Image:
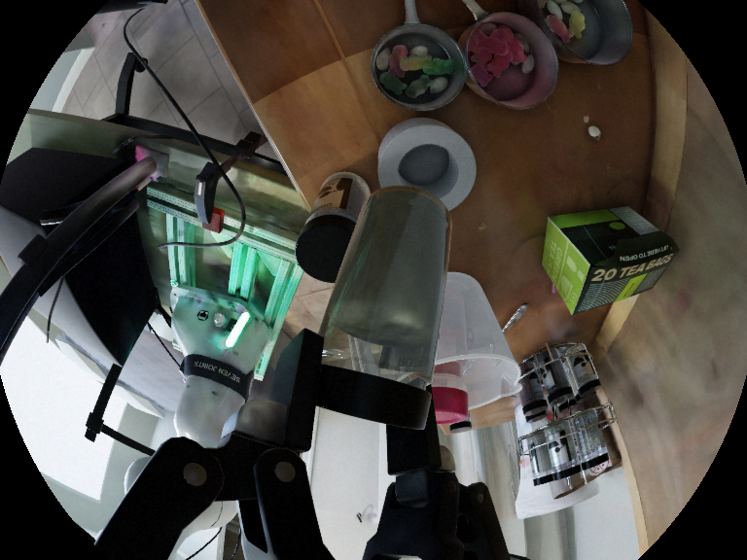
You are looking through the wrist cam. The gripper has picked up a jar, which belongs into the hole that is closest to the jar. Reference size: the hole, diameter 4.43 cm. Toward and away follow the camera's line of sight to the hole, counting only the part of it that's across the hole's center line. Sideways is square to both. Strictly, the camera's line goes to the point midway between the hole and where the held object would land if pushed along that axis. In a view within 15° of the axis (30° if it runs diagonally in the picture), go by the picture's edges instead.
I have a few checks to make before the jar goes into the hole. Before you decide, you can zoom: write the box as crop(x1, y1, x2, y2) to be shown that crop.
crop(150, 90, 570, 510)
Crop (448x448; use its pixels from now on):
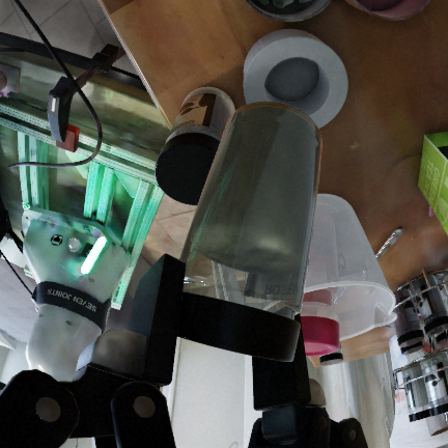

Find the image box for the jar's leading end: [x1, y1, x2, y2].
[227, 98, 321, 166]

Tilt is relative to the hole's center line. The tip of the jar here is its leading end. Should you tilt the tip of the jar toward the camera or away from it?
away

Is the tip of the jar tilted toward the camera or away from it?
toward

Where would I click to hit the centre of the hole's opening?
(297, 88)

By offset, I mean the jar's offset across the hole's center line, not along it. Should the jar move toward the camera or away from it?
away

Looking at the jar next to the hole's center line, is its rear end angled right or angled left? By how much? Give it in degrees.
18° left

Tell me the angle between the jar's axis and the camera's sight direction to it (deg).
47

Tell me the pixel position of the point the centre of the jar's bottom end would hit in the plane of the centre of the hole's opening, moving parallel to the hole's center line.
(264, 85)

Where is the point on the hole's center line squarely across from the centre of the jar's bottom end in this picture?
(320, 140)
